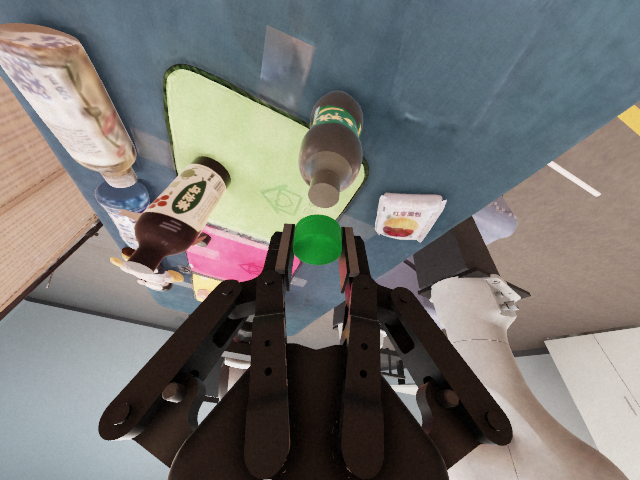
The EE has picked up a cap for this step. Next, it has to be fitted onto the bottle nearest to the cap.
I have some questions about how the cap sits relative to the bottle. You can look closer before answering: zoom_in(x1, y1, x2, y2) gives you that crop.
zoom_in(280, 160, 410, 290)
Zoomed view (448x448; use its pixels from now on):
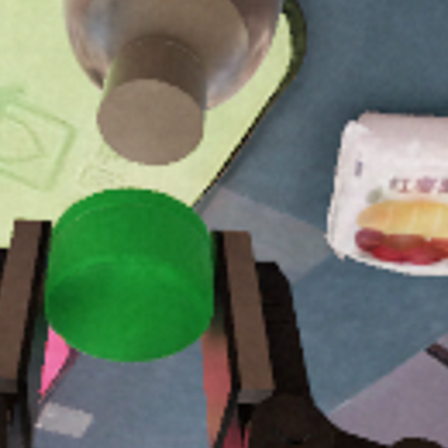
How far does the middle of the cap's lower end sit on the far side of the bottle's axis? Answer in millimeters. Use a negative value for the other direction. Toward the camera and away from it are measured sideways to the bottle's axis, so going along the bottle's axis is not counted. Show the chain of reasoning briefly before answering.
Leading end at (130, 245), bottle at (150, 125)
Gap along the axis ≈ 43.3 mm
Pushed straight on, it lands at (155, 103)
Its miss has a component of 22.8 px nearer to the camera
Scale that way ≈ 3.42 px/mm
Offset = 22.8 / 3.42 = 6.7 mm
Final answer: -6.7
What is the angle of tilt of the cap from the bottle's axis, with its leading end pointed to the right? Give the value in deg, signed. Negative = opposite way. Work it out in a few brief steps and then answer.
Leading end at (130, 245)
10 mm back along its center line: (129, 285)
If it were straight, that would be at (123, 286)
The difference has a component of 5.5 px to the right
At about 5.49 px/mm, that's 5.5 / 5.49 = 1.0 mm
Its rear end leans asin(1.0 / 10) = 6° that way, so its leading end points to the left
Final answer: -6
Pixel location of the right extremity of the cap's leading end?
(209, 253)
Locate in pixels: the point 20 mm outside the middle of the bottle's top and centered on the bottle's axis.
(139, 184)
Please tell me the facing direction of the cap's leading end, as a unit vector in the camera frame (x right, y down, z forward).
[0.01, -0.74, 0.67]
